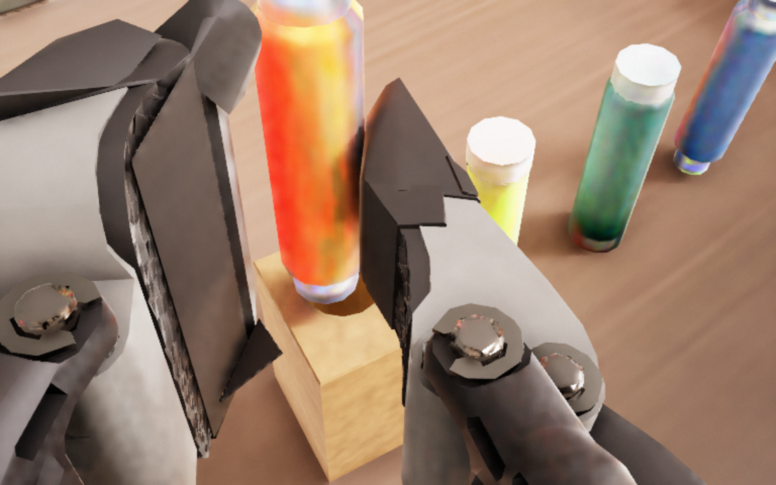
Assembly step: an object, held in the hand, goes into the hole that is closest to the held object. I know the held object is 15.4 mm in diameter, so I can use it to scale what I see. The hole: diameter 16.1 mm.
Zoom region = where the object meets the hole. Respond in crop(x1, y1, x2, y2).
crop(80, 0, 550, 470)
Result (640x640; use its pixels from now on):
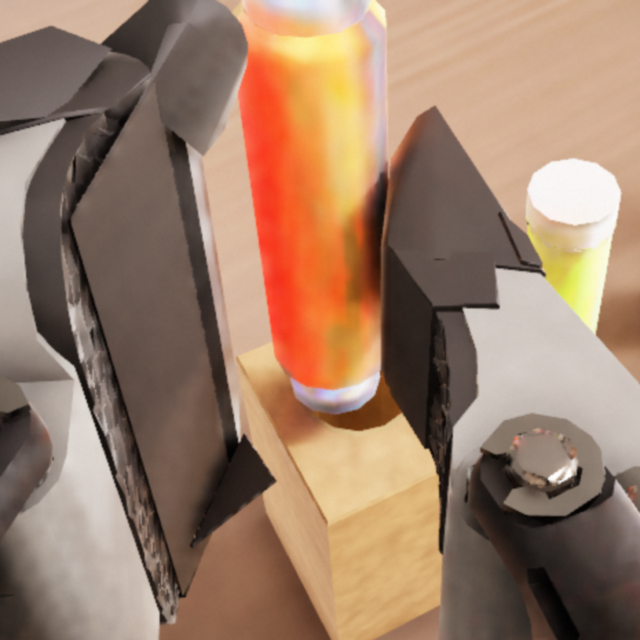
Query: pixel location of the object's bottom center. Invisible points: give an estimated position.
(335, 379)
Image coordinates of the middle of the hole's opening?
(357, 382)
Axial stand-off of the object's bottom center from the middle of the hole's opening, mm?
5.7 mm
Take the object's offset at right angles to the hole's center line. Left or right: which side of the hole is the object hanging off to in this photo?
left
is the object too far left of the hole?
yes
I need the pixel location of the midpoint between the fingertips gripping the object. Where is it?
(319, 175)
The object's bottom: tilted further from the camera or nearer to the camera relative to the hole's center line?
Nearer
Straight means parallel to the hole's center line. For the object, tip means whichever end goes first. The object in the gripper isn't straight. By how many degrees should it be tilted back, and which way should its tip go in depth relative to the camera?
5.2°, tip away from the camera
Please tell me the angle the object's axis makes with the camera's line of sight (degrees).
39.4
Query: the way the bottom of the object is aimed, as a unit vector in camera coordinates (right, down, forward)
[-0.01, 0.67, 0.74]
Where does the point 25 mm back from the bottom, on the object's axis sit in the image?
(325, 244)
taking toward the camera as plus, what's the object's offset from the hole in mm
+3.1 mm
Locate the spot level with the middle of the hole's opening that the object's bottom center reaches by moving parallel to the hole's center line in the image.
(336, 402)
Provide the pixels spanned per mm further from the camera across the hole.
5.8
